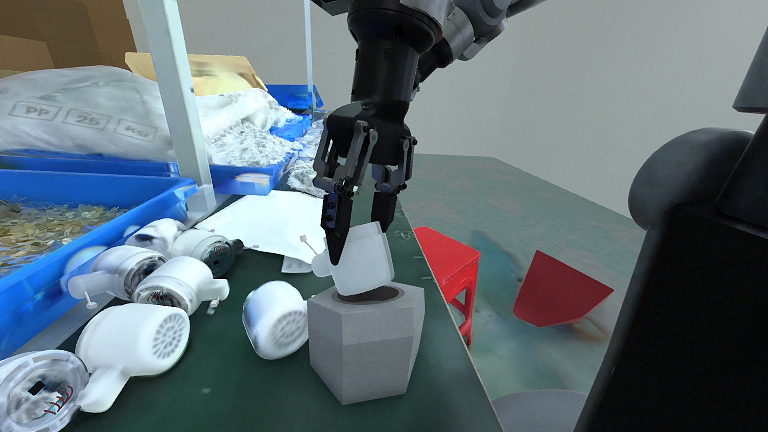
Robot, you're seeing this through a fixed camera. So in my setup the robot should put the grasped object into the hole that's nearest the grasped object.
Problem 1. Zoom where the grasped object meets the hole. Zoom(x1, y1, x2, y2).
zoom(320, 200, 440, 320)
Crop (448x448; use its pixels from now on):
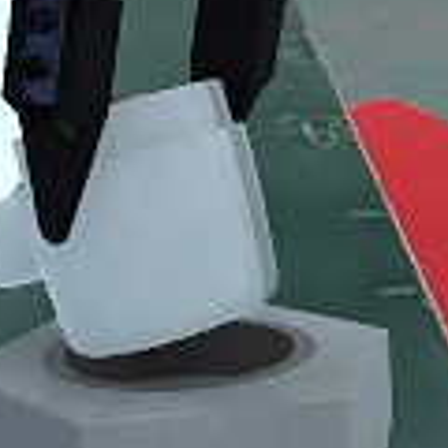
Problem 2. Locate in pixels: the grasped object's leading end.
(178, 322)
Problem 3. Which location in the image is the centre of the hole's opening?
(180, 348)
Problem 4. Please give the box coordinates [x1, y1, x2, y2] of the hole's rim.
[62, 319, 295, 384]
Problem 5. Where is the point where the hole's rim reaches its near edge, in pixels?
(181, 384)
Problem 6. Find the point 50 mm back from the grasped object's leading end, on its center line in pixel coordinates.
(122, 130)
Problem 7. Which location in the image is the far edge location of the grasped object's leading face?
(180, 306)
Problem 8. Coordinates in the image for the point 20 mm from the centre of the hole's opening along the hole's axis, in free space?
(177, 268)
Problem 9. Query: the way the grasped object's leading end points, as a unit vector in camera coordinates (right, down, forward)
[0.29, 0.96, -0.07]
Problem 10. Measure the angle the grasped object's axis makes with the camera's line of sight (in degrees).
81°
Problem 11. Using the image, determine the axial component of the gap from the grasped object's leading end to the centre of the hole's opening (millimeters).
6 mm
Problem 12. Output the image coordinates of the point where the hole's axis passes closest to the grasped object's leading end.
(179, 322)
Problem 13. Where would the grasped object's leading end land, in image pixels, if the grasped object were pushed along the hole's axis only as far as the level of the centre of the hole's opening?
(179, 348)
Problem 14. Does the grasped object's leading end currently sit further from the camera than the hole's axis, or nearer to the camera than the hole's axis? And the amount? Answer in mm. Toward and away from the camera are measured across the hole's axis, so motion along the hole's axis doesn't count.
Unclear from this view: somewhere between 8 mm nearer and 7 mm further. A closer look or another angle would help.
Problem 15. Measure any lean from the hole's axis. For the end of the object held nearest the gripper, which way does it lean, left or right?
left
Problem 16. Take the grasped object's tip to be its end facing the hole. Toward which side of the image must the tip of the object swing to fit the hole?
Left
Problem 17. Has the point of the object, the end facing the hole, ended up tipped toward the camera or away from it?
Toward the camera
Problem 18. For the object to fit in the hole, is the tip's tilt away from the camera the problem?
No
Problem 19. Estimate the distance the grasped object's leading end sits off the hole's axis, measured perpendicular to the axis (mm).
0 mm
